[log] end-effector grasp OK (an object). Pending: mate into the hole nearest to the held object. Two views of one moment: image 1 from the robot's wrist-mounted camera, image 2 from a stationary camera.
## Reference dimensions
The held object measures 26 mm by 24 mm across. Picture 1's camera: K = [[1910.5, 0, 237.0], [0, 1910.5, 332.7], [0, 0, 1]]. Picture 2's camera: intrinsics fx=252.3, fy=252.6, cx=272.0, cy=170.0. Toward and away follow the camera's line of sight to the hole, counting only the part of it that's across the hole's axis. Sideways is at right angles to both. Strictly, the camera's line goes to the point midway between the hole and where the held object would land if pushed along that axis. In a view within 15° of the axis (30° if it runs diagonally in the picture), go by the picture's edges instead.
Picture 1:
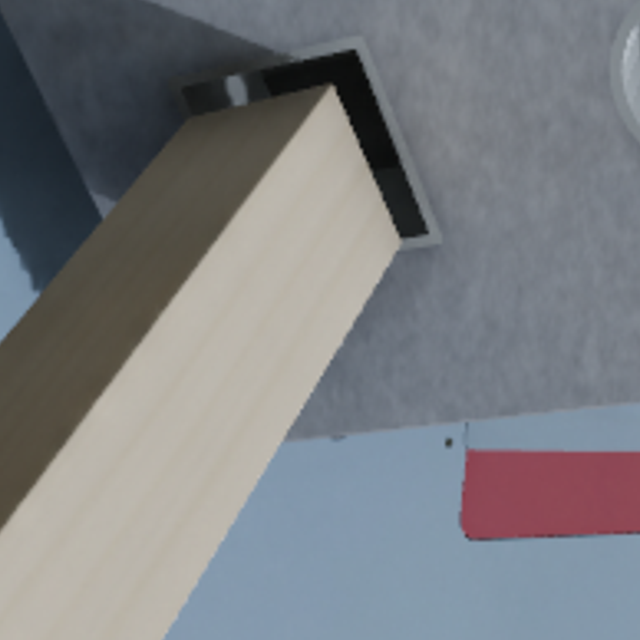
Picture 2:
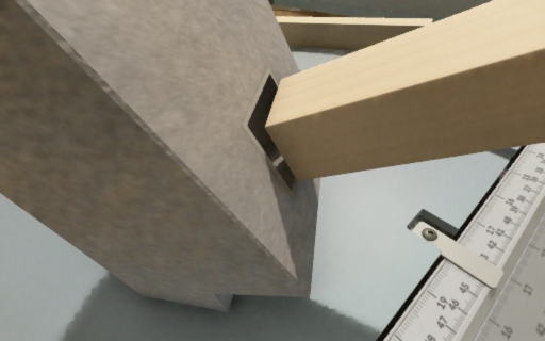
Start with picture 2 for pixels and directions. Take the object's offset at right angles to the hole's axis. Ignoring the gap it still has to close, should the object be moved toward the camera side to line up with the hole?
Yes
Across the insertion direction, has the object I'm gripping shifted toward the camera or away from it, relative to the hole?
It has shifted away from the camera.
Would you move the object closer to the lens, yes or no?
Yes
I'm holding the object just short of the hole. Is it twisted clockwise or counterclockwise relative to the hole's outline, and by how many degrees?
Counterclockwise, 2 degrees.
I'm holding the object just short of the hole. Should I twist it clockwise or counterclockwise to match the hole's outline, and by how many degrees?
Clockwise, 2 degrees.
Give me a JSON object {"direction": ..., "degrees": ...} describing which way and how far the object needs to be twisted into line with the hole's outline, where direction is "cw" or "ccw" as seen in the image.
{"direction": "cw", "degrees": 2}
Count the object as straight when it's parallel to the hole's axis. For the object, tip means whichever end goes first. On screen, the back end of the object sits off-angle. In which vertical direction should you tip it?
Up
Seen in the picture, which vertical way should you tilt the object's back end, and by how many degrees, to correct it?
Up, 2°
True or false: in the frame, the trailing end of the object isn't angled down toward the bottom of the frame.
False
